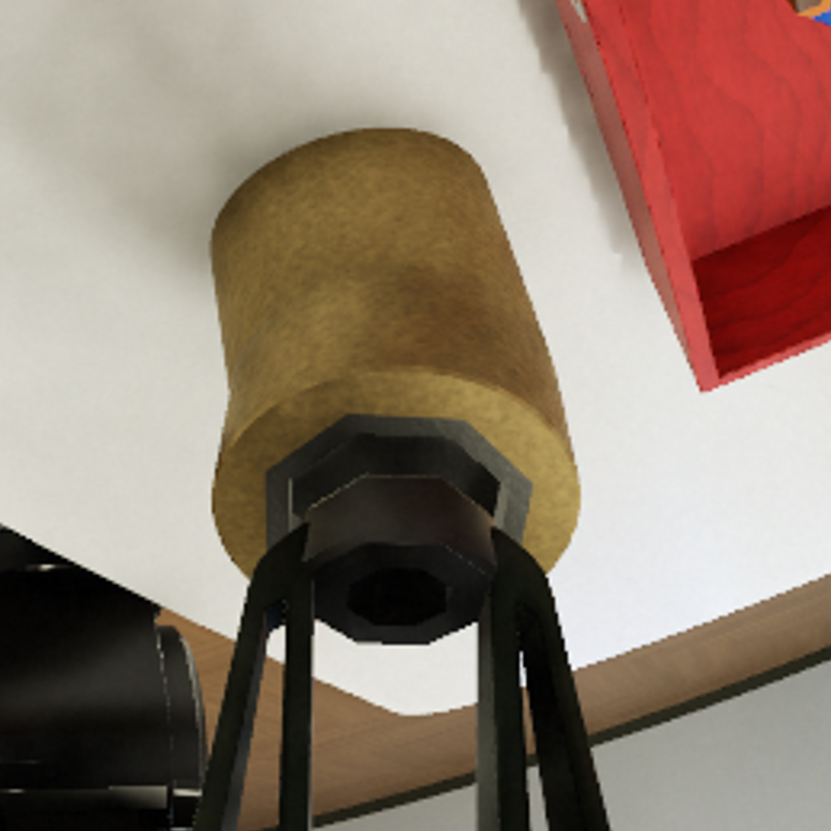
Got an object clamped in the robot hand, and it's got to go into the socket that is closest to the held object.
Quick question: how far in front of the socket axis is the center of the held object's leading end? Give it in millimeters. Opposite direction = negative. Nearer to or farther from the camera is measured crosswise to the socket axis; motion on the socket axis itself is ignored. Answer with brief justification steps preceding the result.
Leading end at [397, 531], socket at [396, 518]
Gap along the axis ≈ 4.4 mm
Pushed straight in, it lands at [396, 508]
Its miss has a component of 10.4 px toward the viewer
Scale that way ≈ 5.22 px/mm
Offset = 10.4 / 5.22 = 2.0 mm
Answer: 2.0

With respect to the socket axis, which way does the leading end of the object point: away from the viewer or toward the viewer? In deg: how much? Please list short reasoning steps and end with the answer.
If it were straight, the object would be seen about 45° from end-on
It's seen about 52° from end-on
Its tail end leans 52 - 45 = 7° away from the viewer, so its leading end points toward the viewer
Answer: toward, 7°
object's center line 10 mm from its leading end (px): [398, 592]
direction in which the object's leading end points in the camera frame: [-0.03, -0.68, 0.73]
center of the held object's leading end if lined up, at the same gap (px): [396, 541]
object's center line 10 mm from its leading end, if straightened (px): [397, 586]
